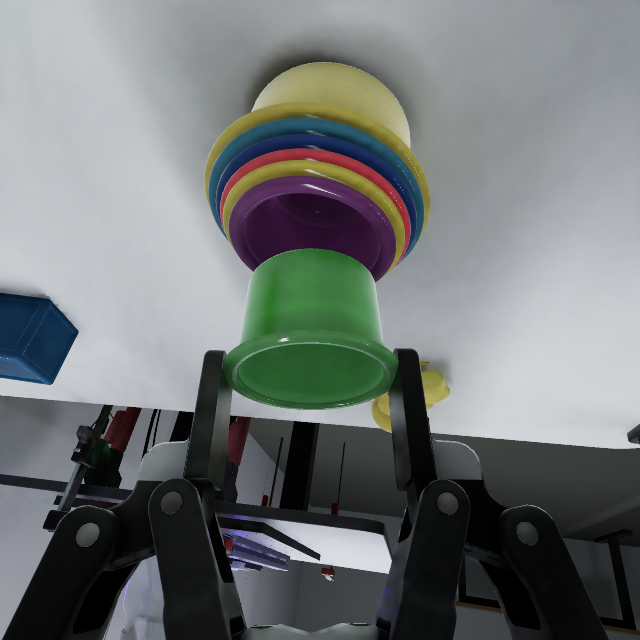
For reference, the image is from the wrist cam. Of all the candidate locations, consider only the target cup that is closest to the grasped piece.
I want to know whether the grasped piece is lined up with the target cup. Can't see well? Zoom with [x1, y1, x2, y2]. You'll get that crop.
[110, 110, 450, 450]
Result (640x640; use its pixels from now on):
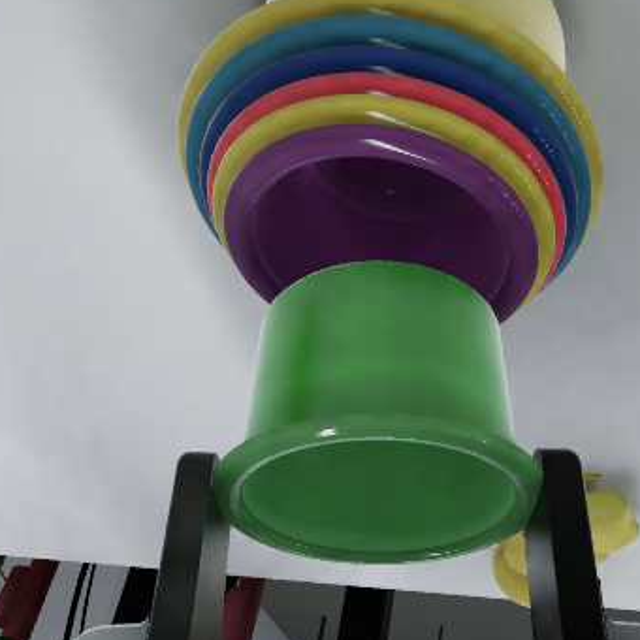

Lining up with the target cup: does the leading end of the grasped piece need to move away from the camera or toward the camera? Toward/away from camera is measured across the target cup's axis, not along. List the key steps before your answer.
Leading end at [380, 330], target cup at [377, 262]
Gap along the axis ≈ 9.3 mm
Pushed straight in, it lands at [387, 293]
Its miss has a component of 28.4 px away from the camera
Scale that way ≈ 3.37 px/mm
Offset = 28.4 / 3.37 = 8.4 mm
So: toward

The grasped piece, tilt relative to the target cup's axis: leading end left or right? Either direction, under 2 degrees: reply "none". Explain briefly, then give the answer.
Leading end at [380, 330]
30 mm back along its center line: [379, 472]
If it were straight, that would be at [354, 471]
The difference has a component of 24.6 px right
At about 5.87 px/mm, that's 24.6 / 5.87 = 4.2 mm
Its back end leans asin(4.2 / 30) = 8° that way, so its leading end points left
So: left
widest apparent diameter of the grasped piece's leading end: 226 px
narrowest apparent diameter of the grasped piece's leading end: 136 px
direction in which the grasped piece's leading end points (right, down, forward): [0.00, -0.85, 0.53]
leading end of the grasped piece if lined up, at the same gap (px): [369, 300]
